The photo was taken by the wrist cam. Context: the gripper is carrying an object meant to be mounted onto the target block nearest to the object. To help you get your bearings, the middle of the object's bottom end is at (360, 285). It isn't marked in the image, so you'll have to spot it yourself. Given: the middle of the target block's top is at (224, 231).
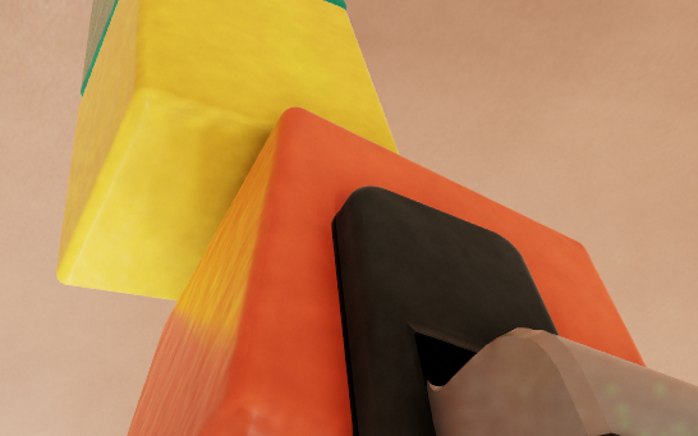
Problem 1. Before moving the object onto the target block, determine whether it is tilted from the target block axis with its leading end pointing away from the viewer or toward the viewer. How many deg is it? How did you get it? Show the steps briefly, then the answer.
If it were straight, the object would be seen about 59° from end-on
It's seen about 41° from end-on
Its back end leans 59 - 41 = 18° toward the viewer, so its leading end points away from the viewer
Answer: 18° away

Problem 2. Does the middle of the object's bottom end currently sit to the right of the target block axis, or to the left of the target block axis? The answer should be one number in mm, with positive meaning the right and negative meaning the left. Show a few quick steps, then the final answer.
Leading end at (360, 285), target block at (224, 231)
Gap along the axis ≈ 16.2 mm
Pushed straight on, it lands at (340, 209)
Its miss has a component of 118.4 px to the right
Scale that way ≈ 5.53 px/mm
Offset = 118.4 / 5.53 = 21.4 mm
Answer: 21.4

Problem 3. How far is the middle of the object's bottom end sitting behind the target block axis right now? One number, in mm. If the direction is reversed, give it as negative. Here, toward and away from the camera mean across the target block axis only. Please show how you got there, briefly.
Leading end at (360, 285), target block at (224, 231)
Gap along the axis ≈ 16.2 mm
Pushed straight on, it lands at (340, 209)
Its miss has a component of 1.6 px toward the viewer
Scale that way ≈ 3.44 px/mm
Offset = 1.6 / 3.44 = 0.5 mm
Answer: -0.5

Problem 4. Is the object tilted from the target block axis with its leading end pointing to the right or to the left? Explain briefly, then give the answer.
Leading end at (360, 285)
10 mm back along its center line: (361, 330)
If it were straight, that would be at (374, 341)
The difference has a component of 12.3 px to the left
At about 6.59 px/mm, that's 12.3 / 6.59 = 1.9 mm
Its back end leans asin(1.9 / 10) = 11° that way, so its leading end points to the right
Answer: right
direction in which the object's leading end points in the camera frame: [0.08, -0.48, 0.87]
